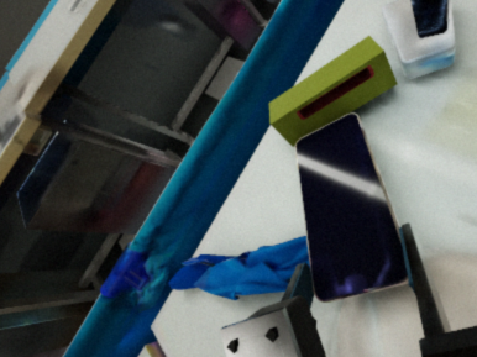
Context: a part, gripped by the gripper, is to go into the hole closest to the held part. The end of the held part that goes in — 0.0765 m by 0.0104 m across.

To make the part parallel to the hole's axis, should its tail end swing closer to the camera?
yes
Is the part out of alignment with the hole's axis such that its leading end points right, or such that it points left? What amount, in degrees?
right, 4°
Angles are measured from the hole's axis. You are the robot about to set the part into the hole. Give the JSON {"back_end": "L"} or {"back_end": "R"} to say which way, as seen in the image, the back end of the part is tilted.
{"back_end": "L"}
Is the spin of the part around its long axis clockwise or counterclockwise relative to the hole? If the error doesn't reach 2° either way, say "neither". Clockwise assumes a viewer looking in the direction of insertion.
neither
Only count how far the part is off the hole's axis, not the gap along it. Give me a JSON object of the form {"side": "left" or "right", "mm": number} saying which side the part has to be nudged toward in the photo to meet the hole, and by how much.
{"side": "right", "mm": 21}
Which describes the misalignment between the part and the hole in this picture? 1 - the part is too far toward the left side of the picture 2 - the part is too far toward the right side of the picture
1
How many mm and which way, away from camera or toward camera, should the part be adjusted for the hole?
32 mm toward the camera.
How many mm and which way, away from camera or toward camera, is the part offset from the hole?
32 mm away from the camera.
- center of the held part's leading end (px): (325, 128)
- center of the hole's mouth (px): (334, 94)
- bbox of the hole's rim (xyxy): [298, 67, 372, 118]
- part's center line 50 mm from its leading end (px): (334, 166)
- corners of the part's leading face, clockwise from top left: (297, 139), (351, 111), (355, 116), (301, 143)
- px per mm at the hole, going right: 1.0
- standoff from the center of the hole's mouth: 4 mm
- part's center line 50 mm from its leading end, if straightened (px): (336, 160)
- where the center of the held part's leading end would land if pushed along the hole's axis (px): (324, 125)
